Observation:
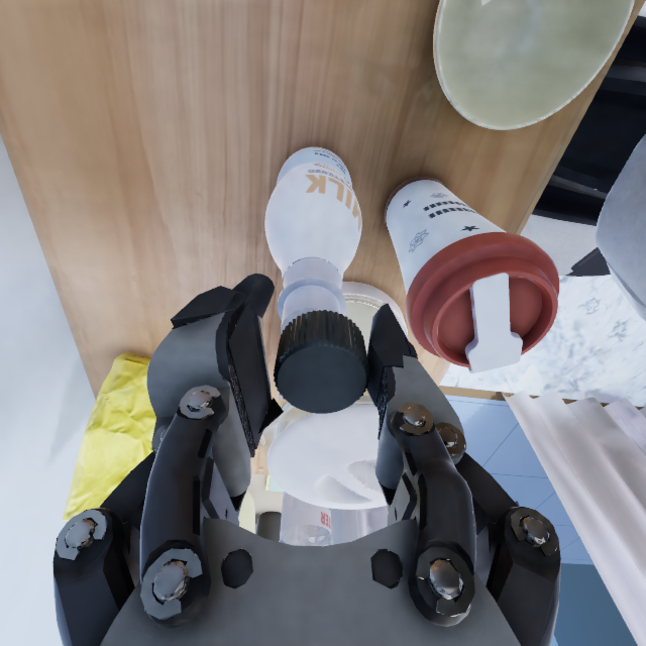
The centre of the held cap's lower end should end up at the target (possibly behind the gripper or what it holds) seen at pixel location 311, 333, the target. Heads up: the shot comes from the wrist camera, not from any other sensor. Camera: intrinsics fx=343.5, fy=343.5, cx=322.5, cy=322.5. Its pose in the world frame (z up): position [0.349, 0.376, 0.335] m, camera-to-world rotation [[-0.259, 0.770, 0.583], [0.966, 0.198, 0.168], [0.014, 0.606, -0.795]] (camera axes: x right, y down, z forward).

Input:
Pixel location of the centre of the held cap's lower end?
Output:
(321, 346)
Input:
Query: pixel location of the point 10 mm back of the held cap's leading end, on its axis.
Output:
(321, 363)
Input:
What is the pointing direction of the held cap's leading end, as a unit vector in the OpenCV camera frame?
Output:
[0.00, -0.53, 0.85]
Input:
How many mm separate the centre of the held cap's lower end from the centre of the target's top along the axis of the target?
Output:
17.8 mm
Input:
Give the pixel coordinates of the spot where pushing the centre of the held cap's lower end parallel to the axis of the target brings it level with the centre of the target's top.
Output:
(321, 317)
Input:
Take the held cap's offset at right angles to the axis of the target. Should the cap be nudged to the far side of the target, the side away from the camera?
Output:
Yes
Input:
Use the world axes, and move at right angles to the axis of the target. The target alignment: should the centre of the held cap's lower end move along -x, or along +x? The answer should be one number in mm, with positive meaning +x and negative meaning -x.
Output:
8.8
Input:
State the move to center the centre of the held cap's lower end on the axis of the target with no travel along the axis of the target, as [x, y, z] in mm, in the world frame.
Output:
[8.8, -2.1, 0.0]
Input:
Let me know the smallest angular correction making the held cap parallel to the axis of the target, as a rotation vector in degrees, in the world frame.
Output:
[-2, 5, 0]
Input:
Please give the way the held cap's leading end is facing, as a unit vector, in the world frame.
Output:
[0.09, 0.04, -1.00]
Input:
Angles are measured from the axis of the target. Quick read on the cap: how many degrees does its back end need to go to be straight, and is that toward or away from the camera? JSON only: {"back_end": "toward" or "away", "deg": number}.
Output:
{"back_end": "away", "deg": 6}
